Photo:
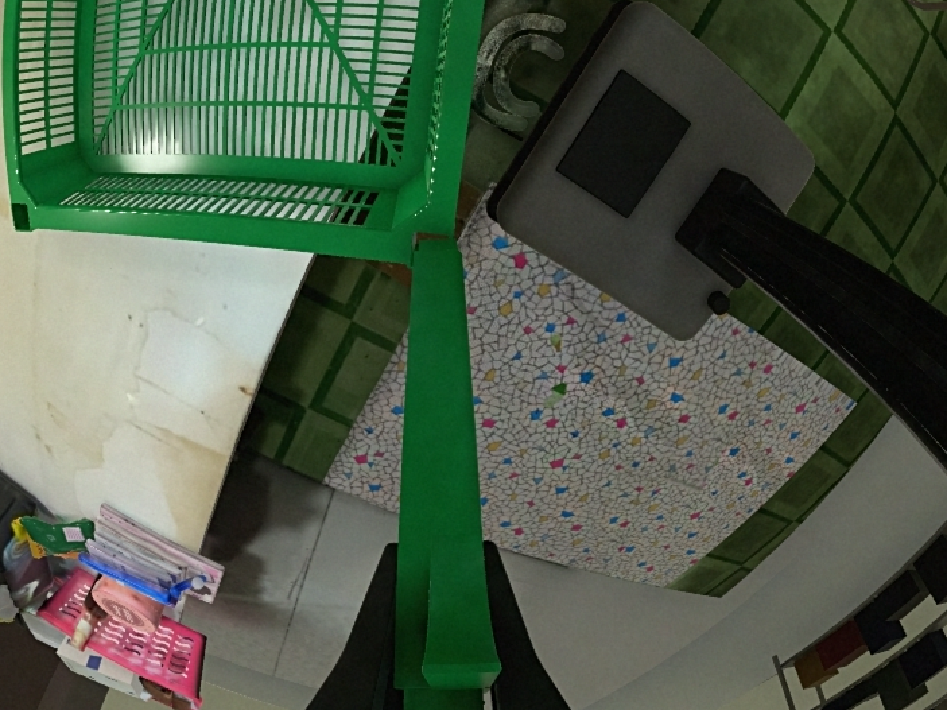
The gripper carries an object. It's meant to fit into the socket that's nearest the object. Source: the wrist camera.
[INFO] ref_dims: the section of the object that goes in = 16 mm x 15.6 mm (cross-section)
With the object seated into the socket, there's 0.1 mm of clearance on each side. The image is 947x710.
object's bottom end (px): (438, 254)
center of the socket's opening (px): (429, 251)
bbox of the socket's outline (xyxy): [409, 231, 451, 271]
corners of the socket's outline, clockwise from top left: (413, 231), (451, 236), (446, 271), (409, 266)
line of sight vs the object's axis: 33°
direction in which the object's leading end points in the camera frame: [-0.01, -0.65, 0.76]
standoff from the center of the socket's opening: 3.1 mm
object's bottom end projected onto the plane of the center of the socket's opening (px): (438, 252)

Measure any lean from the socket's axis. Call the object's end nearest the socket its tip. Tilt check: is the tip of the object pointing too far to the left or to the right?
left

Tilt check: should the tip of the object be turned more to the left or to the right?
right

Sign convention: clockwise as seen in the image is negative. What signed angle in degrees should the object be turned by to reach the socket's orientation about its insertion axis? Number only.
-8

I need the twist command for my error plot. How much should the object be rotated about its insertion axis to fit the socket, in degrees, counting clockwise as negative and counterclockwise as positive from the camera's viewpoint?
-8°

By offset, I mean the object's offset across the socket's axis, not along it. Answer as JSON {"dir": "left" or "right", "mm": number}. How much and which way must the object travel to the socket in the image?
{"dir": "left", "mm": 3.9}

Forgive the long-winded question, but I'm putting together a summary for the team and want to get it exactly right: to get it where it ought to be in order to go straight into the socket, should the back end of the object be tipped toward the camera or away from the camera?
Toward

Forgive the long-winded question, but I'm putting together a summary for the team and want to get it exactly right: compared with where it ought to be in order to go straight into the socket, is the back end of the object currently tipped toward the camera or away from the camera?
Away
